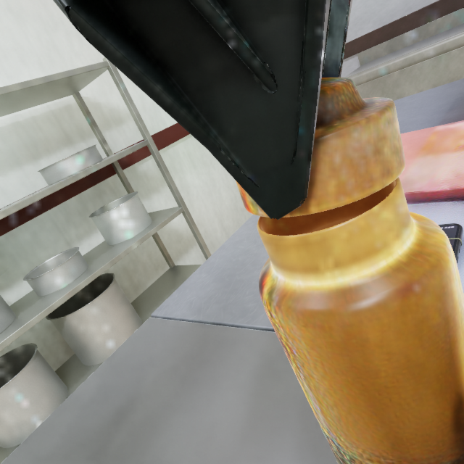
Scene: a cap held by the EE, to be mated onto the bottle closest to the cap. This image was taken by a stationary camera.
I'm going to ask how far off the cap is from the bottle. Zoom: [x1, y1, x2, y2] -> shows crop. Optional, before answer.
[210, 60, 450, 300]
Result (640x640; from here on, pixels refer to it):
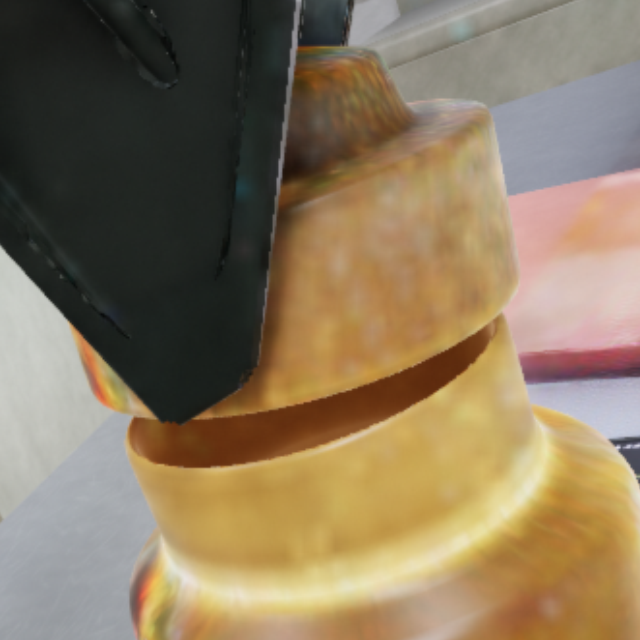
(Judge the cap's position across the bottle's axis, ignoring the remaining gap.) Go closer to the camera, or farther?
Closer.
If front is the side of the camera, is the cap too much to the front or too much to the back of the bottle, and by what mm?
Too much to the back, 5 mm.
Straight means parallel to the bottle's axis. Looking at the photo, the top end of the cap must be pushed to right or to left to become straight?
left
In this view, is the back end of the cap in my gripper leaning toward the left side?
No
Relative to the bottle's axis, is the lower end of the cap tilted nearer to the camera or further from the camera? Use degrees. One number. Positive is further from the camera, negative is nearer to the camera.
0
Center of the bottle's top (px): (299, 370)
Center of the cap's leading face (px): (290, 326)
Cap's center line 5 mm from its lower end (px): (281, 291)
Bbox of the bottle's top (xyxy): [122, 286, 505, 472]
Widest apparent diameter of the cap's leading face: 445 px
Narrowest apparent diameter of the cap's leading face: 135 px
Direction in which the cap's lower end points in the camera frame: [0.33, 0.87, 0.36]
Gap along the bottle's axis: 5 mm
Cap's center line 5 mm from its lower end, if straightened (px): (278, 292)
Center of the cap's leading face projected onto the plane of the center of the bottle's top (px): (301, 357)
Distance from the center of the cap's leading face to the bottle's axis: 5 mm
